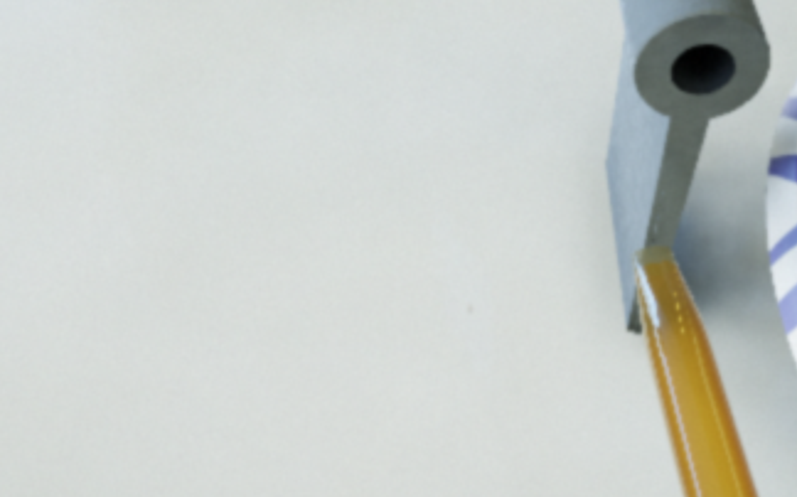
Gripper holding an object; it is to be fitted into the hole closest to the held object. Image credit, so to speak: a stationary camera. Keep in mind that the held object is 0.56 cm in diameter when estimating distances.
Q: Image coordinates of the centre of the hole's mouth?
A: (703, 70)

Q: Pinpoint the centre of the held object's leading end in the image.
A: (651, 252)

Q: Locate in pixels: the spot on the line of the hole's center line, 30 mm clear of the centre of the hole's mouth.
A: (756, 272)

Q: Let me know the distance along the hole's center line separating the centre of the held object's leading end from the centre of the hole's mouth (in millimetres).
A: 27 mm

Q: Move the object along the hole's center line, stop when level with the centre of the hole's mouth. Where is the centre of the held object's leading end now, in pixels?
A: (621, 67)

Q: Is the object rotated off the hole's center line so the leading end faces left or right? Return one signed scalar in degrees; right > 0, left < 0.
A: -5

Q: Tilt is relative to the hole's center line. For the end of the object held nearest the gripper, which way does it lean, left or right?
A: right

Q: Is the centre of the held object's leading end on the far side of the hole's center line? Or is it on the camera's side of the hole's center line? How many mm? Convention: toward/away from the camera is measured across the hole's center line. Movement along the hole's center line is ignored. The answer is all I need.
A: Camera's side, 3 mm

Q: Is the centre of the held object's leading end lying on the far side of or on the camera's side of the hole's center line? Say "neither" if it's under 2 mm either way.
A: Camera's side
